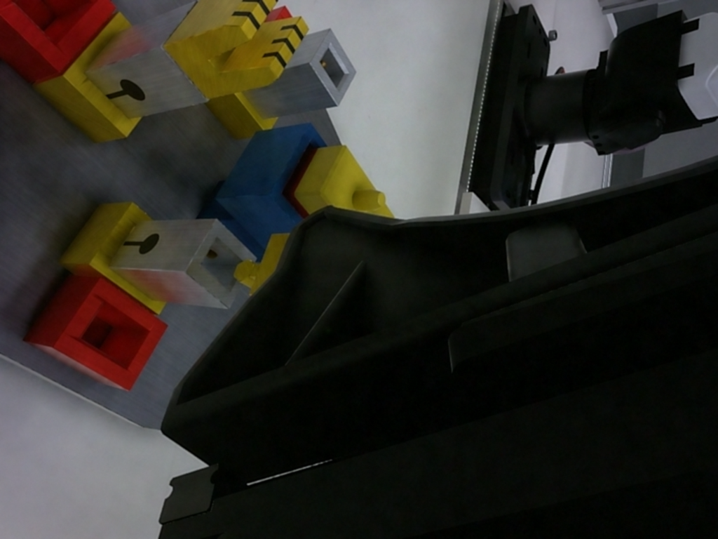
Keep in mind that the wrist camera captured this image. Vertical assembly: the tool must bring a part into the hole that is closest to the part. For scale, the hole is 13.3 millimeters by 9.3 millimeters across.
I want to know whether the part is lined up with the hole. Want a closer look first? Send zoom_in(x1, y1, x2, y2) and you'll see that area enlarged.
zoom_in(150, 190, 280, 320)
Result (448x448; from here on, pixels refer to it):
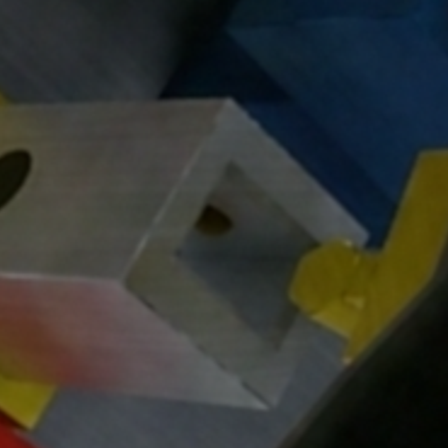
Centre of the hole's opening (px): (253,256)
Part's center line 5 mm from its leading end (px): (372,301)
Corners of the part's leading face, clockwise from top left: (303,248), (395,300), (376,350), (283,300)
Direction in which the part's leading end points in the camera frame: [-0.73, -0.01, 0.68]
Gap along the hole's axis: 3.3 mm
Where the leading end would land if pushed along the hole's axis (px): (317,298)
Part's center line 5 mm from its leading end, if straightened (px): (376,302)
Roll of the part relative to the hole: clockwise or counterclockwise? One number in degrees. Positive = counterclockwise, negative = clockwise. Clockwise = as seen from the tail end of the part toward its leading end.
10.5
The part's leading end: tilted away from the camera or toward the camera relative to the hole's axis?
Away
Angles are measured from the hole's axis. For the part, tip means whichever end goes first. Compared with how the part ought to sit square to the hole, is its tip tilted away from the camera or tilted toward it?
Away from the camera
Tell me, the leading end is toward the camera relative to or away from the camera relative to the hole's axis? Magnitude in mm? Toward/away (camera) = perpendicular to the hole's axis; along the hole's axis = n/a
Away, 8.3 mm
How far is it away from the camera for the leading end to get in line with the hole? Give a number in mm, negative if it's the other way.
-8.3
